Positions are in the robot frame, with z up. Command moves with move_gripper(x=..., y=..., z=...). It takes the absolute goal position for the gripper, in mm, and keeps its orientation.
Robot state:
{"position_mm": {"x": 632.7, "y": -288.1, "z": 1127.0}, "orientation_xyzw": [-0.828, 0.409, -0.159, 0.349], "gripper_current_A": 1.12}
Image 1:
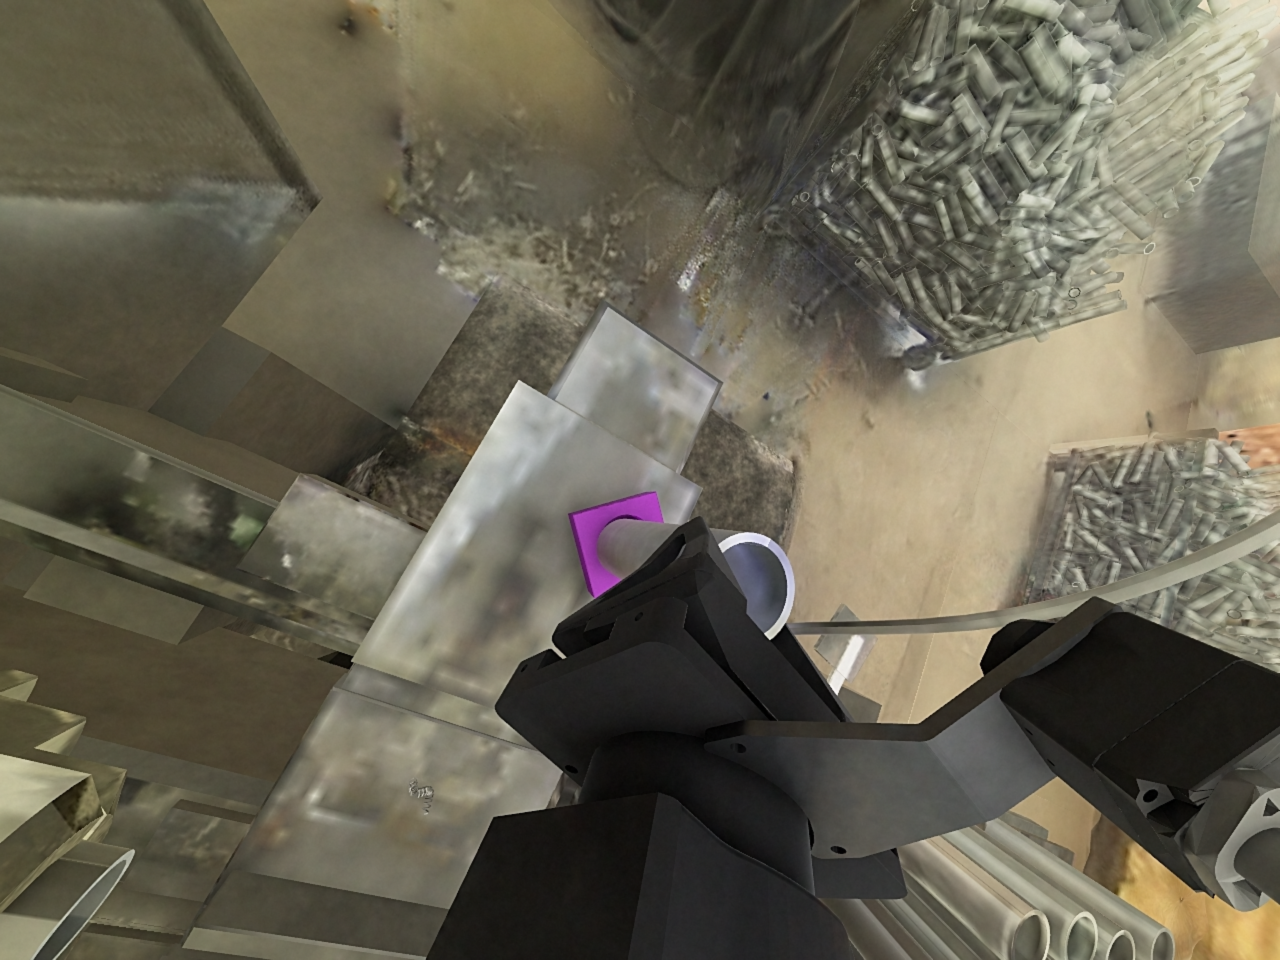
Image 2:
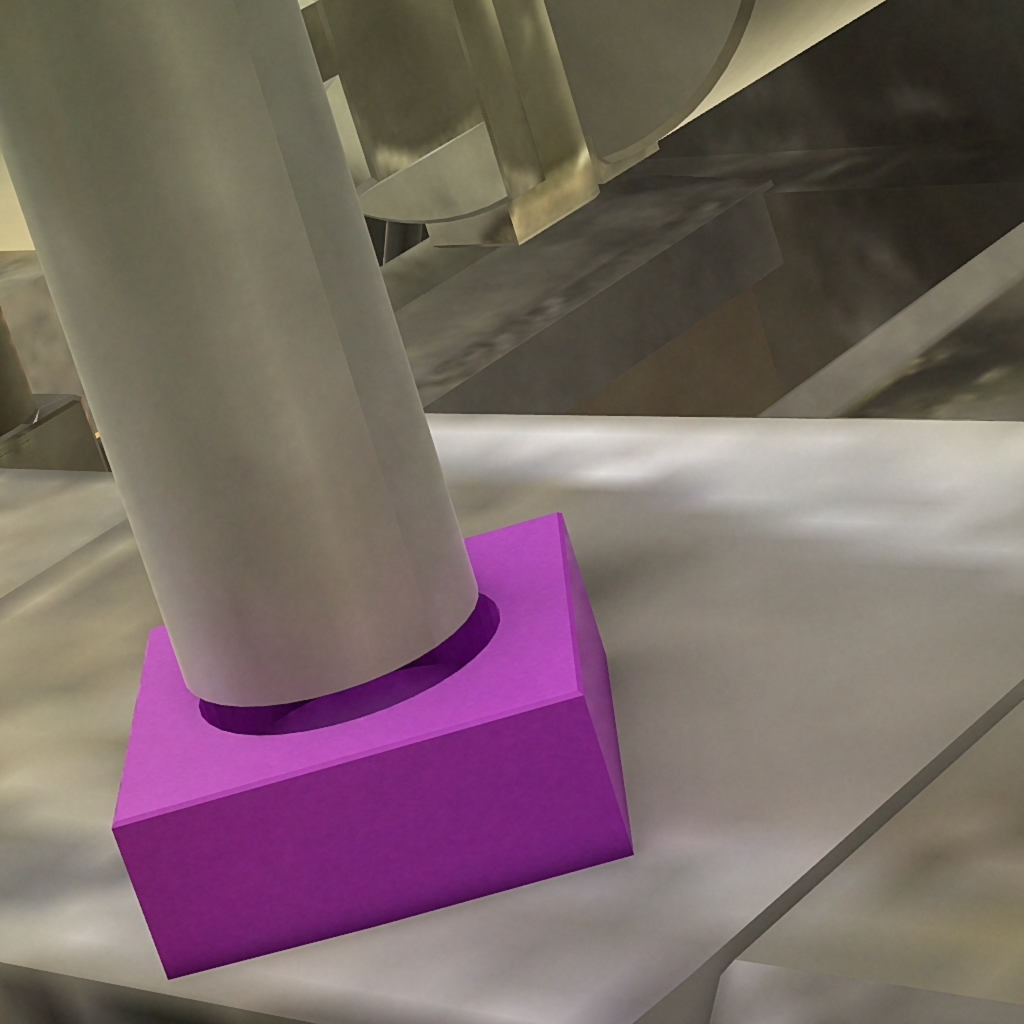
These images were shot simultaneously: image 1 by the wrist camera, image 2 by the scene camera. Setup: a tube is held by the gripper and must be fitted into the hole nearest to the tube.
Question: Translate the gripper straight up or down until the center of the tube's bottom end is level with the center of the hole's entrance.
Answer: move_gripper(x=632.7, y=-288.1, z=1123.7)
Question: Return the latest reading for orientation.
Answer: [-0.828, 0.409, -0.159, 0.349]
